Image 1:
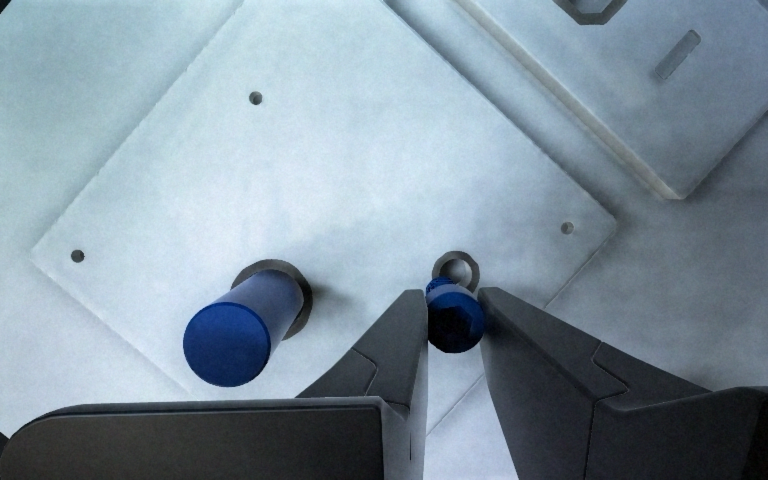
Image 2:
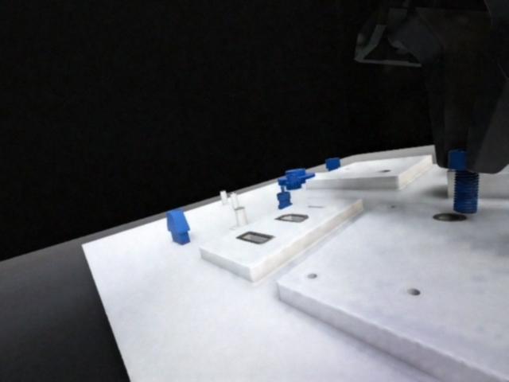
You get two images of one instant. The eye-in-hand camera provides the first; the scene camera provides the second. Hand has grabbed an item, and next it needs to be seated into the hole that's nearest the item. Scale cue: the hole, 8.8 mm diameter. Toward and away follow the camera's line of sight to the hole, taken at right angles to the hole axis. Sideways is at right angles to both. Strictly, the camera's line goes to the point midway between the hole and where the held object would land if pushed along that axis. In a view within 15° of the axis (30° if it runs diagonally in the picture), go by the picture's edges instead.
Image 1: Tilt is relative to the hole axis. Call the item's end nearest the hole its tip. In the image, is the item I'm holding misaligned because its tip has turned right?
Yes
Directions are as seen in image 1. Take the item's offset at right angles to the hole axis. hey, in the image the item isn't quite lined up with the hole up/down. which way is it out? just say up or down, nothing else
down
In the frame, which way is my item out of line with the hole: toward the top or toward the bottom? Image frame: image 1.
bottom
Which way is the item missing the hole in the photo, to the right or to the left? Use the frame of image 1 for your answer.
It's missing it to the left.
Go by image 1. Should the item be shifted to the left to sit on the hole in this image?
No
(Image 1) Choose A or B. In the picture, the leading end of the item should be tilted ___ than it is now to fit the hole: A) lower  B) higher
A
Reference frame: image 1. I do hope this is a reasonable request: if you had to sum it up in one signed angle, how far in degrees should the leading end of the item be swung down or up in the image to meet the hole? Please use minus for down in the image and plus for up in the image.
-2°
